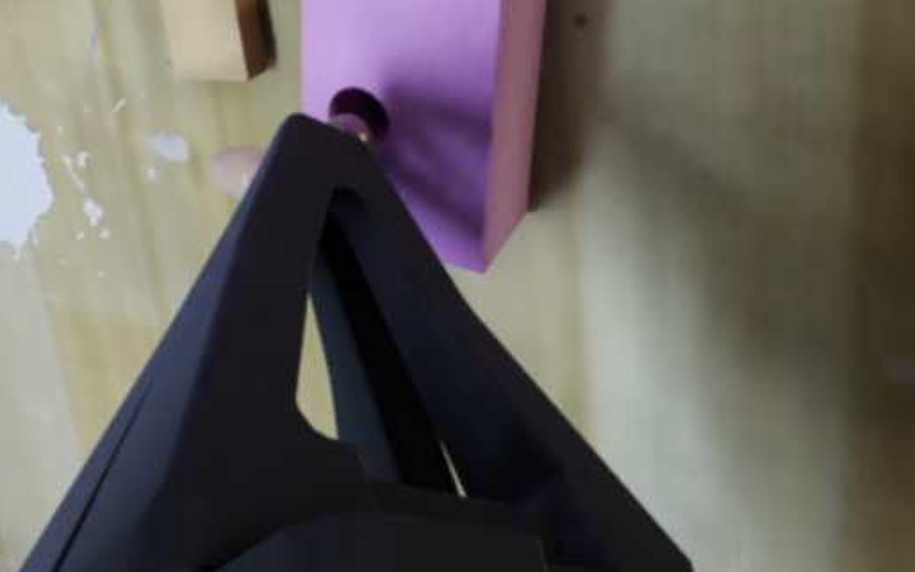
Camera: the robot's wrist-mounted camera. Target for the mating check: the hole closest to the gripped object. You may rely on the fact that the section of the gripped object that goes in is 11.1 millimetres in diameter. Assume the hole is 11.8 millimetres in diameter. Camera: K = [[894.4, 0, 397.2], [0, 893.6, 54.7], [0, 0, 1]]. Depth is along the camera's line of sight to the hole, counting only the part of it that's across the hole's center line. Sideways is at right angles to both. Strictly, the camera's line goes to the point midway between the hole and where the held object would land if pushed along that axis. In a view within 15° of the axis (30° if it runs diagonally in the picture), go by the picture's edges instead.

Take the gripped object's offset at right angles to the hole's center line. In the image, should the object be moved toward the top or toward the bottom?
Top
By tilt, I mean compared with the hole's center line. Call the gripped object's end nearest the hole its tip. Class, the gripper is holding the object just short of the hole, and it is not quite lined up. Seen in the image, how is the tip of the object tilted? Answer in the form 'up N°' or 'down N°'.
down 14°
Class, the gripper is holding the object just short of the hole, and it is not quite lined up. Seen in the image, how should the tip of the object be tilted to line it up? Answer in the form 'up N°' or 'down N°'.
up 14°
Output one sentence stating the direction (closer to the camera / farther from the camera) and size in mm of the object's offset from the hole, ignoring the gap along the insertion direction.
The object is 2 mm farther from the camera.
